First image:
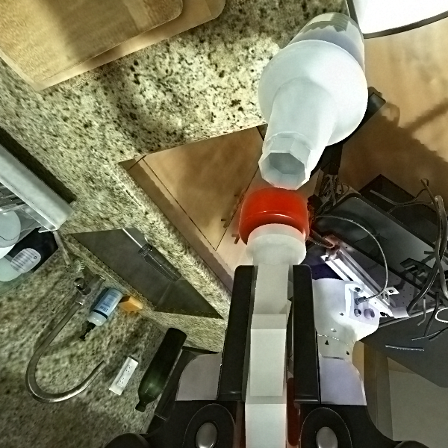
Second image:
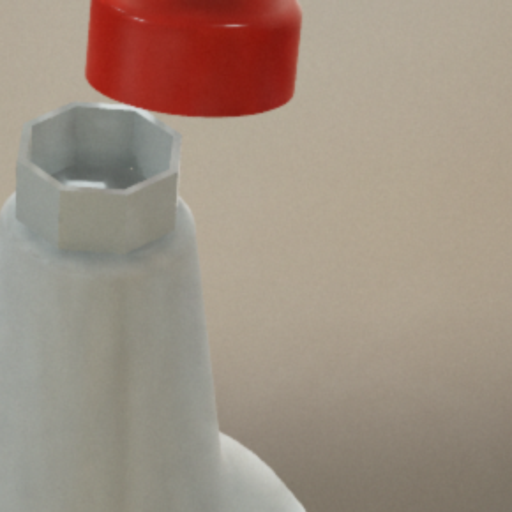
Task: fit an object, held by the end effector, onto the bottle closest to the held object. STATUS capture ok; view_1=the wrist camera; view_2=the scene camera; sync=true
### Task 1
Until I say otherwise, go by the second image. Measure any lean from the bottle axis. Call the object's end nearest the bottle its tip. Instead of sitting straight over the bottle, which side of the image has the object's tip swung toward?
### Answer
Left
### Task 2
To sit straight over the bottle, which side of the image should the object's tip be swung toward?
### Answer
Right
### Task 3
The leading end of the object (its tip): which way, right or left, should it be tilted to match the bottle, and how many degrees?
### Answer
Right, 2.0°
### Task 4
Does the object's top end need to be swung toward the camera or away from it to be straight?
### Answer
The top end needs to be swung toward the camera.
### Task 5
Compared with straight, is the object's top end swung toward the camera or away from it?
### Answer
The top end is swung away from the camera.
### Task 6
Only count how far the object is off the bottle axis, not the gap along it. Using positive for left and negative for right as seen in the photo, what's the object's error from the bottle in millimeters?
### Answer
-13.7 mm
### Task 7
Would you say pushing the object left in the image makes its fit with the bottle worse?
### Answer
No
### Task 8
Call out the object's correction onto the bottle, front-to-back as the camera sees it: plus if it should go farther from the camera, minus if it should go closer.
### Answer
+3.5 mm
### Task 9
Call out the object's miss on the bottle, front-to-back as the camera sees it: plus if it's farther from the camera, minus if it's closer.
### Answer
-3.5 mm
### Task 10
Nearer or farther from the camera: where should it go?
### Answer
farther
